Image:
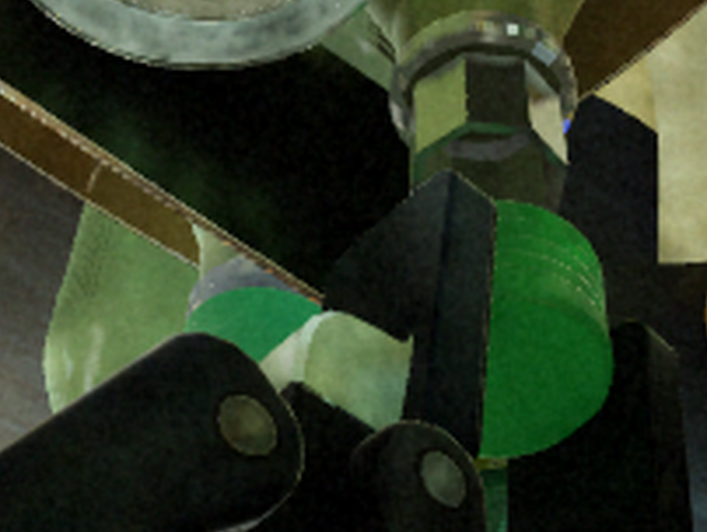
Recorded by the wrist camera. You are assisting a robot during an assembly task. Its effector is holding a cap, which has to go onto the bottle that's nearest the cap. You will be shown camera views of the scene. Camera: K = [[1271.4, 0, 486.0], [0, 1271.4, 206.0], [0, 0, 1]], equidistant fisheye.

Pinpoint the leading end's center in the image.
(492, 280)
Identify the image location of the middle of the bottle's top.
(488, 183)
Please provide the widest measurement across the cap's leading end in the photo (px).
211 px
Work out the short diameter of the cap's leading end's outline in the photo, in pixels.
166 px
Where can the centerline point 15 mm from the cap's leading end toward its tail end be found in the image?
(498, 363)
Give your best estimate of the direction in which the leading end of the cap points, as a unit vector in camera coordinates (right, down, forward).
[-0.04, -0.56, 0.83]
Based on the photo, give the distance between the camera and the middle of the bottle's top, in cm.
16.0 cm
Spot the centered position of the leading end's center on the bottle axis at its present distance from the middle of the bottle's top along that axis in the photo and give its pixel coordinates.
(493, 258)
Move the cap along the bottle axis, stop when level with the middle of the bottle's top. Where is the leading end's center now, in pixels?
(488, 205)
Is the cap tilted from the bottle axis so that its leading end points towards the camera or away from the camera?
Away
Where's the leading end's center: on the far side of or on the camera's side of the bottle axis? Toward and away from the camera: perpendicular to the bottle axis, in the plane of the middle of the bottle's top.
Far side
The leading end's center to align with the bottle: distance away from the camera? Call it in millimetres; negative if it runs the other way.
-3.7
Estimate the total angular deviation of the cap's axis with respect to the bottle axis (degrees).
8°
